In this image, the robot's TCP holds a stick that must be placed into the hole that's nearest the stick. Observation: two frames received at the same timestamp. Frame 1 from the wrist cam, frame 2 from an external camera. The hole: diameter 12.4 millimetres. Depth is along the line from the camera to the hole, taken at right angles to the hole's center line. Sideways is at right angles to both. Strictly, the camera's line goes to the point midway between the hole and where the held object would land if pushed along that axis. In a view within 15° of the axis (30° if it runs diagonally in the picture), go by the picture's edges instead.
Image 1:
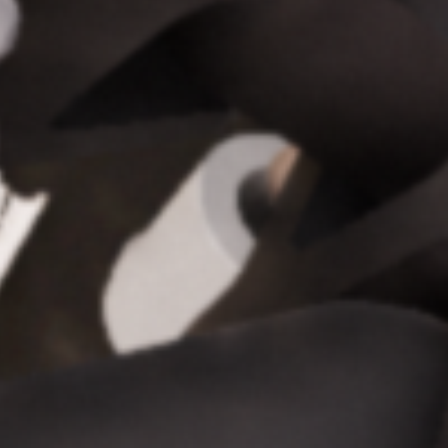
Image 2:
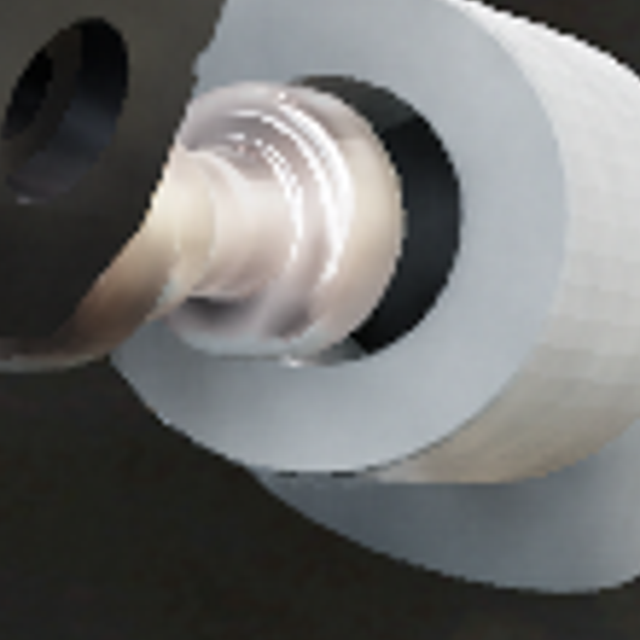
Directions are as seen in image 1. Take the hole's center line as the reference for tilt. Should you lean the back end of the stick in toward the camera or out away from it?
toward
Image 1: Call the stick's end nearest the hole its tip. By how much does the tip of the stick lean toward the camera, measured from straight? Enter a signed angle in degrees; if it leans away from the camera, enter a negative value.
11°
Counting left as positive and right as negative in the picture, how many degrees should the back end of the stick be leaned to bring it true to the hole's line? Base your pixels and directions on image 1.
12°
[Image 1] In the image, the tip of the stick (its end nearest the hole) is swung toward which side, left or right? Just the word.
left
